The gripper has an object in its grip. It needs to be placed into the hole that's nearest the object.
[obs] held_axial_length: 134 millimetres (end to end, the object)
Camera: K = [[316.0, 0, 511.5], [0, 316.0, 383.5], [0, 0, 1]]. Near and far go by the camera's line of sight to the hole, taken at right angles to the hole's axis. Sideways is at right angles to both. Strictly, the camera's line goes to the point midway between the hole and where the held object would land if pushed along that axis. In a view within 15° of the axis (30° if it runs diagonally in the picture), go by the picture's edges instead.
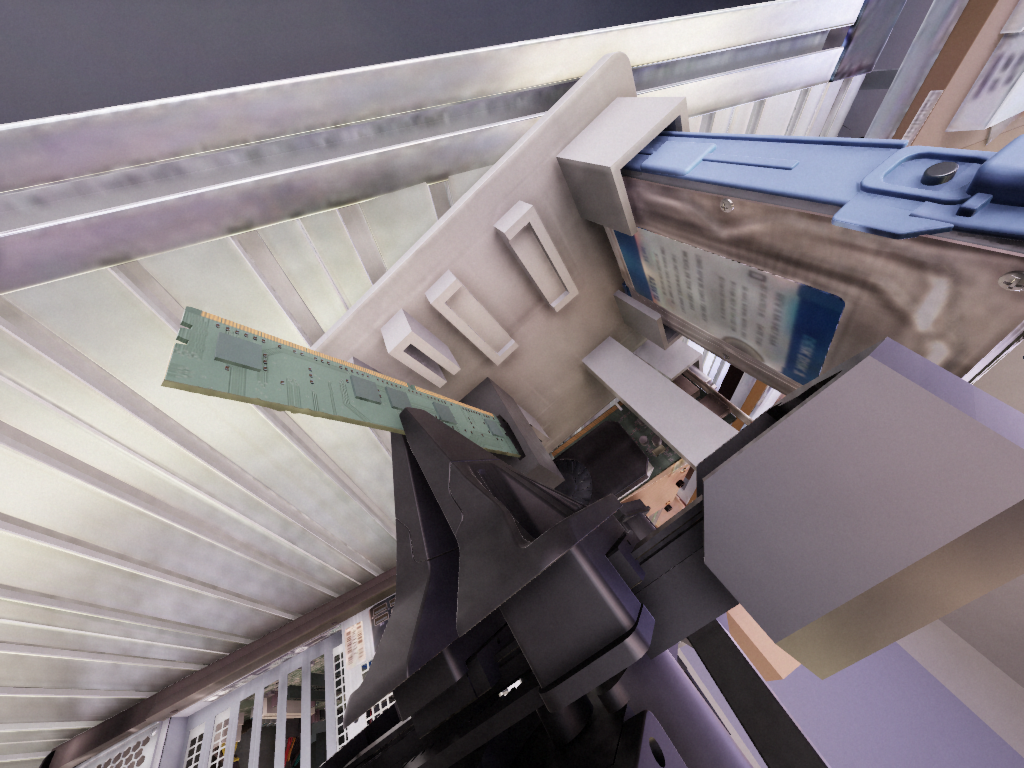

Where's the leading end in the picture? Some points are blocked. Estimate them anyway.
[506, 434]
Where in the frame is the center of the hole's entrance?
[509, 436]
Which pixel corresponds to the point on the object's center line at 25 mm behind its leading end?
[477, 426]
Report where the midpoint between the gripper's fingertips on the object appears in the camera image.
[408, 416]
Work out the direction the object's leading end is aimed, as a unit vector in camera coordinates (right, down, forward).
[0.57, 0.29, 0.77]
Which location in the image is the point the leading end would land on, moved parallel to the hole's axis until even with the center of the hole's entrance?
[508, 436]
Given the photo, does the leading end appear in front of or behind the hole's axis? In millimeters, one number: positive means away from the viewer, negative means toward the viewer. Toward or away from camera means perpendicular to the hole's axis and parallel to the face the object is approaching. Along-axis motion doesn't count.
0
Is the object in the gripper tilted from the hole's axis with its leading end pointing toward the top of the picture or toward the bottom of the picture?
Up
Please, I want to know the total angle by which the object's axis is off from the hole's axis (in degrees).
10.7
